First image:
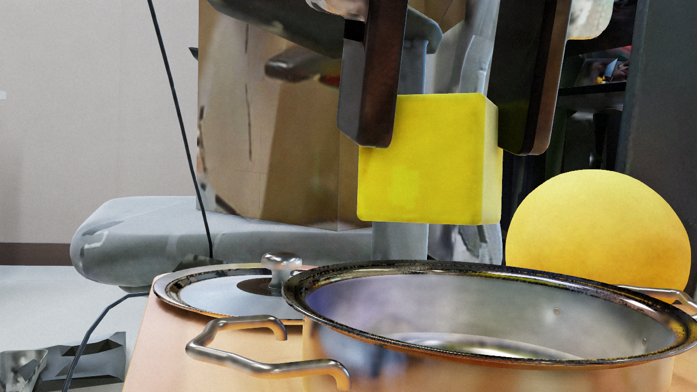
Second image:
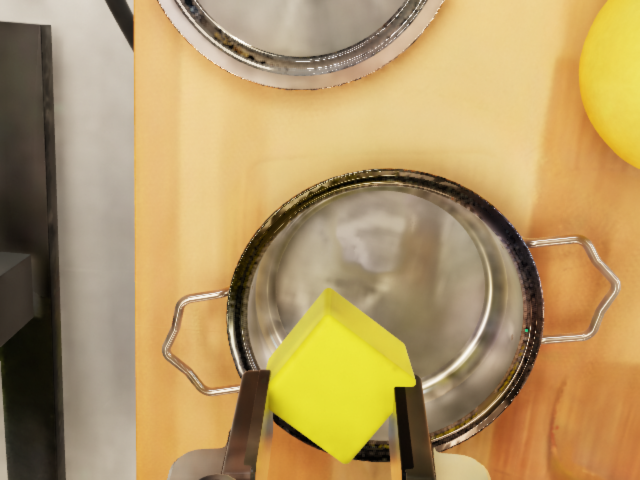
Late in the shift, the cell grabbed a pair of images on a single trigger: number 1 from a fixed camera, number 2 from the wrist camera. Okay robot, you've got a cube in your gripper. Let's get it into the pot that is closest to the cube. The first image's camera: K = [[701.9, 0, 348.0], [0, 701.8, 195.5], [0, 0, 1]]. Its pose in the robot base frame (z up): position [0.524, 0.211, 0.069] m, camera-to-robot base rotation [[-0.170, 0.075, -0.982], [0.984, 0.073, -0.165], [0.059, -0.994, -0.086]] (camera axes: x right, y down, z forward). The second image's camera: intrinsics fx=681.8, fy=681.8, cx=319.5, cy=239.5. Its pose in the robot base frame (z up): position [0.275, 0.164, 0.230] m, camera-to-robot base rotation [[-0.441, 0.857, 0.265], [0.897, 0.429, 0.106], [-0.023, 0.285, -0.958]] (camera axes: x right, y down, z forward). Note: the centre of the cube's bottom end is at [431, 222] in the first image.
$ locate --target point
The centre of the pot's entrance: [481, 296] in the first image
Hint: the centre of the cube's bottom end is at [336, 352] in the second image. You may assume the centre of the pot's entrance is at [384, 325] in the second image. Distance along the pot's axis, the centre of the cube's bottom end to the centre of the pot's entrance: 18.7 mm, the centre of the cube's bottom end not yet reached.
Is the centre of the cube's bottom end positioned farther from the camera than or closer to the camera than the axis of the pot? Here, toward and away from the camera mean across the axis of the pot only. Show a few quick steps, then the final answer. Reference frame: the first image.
The first image: leading end at [431, 222], pot at [481, 296]
The second image: leading end at [336, 352], pot at [384, 325]
Let g be the gap along the axis, d the offset away from the first image's camera, and s the offset to the right in the first image
s ≈ -13.5 mm
In the first image it looks 16.7 mm out along the axis: 0.98 g + 0.21 d + 0.01 s = 16.7
In the second image it looks 5.5 mm out along the axis: 0.41 g - 0.74 d + 0.54 s = 5.5
Solving: g = 18.7 mm, d = -6.9 mm
=> closer
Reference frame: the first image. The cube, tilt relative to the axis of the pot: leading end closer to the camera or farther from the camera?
closer
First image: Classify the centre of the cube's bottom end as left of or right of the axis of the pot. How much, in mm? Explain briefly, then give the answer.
Leading end at [431, 222], pot at [481, 296]
Gap along the axis ≈ 18.7 mm
Pushed straight in, it lands at [426, 297]
Its miss has a component of 54.9 px left
Scale that way ≈ 4.07 px/mm
Offset = 54.9 / 4.07 = 13.5 mm
=> left, 13.5 mm
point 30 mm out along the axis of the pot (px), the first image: [490, 178]
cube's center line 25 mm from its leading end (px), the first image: [434, 119]
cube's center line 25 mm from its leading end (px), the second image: [336, 386]
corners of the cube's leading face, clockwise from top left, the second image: [327, 284], [407, 344], [344, 418], [266, 360]
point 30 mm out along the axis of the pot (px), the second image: [391, 369]
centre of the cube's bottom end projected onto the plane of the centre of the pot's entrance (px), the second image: [336, 326]
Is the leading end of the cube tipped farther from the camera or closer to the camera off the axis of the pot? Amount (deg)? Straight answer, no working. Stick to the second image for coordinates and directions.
farther, 6 deg
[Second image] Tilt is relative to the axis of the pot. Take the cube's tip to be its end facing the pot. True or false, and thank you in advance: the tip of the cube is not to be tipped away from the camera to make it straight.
True
